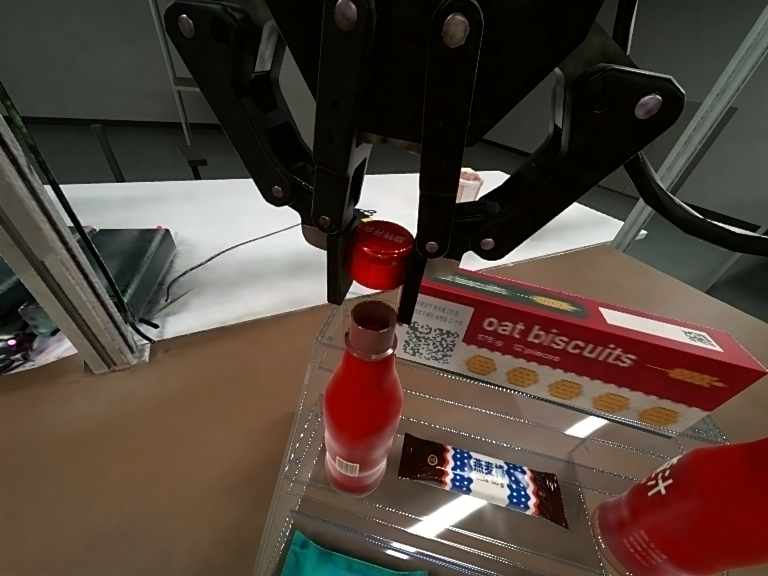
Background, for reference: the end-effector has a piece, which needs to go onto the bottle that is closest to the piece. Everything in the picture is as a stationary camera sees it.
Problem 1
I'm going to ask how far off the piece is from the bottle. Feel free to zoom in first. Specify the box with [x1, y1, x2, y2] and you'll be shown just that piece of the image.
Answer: [320, 210, 470, 360]
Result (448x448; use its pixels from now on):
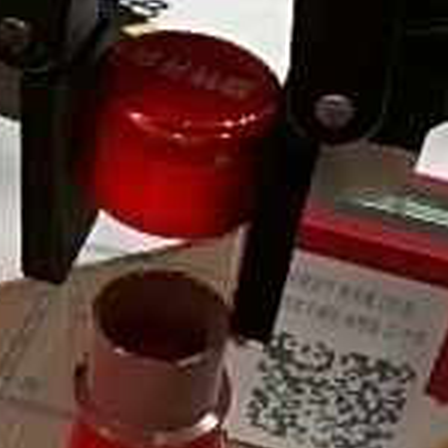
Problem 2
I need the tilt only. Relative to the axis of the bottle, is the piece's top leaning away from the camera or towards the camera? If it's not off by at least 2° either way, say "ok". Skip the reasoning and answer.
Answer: towards
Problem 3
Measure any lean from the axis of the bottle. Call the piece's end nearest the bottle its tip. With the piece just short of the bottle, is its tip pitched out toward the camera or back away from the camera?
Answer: Back away from the camera
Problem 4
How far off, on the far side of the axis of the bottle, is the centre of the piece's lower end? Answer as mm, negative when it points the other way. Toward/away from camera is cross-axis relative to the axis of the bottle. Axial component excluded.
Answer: 3.1
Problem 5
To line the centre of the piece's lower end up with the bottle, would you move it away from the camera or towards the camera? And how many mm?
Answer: 3.1 mm towards
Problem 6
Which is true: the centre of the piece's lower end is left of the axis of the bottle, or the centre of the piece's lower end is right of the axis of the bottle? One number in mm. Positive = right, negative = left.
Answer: -0.5
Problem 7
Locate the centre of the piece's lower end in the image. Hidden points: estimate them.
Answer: (174, 180)
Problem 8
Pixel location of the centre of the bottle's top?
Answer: (161, 312)
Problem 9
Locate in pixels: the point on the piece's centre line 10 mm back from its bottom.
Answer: (183, 126)
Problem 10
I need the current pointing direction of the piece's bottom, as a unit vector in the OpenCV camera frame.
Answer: [-0.13, 0.74, 0.66]
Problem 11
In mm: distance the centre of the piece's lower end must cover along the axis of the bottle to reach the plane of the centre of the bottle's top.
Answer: 24.7 mm
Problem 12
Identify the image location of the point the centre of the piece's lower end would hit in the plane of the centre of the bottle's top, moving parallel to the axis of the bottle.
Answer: (160, 300)
